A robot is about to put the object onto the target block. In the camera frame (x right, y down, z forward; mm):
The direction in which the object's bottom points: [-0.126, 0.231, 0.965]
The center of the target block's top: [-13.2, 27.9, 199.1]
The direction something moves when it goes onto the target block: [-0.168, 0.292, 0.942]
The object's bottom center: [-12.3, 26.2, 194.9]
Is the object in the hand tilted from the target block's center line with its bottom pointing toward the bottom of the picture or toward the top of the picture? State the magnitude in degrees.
4 deg up
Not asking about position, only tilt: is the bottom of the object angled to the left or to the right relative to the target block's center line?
Right
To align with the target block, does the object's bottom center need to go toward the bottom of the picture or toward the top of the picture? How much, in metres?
0.000 m
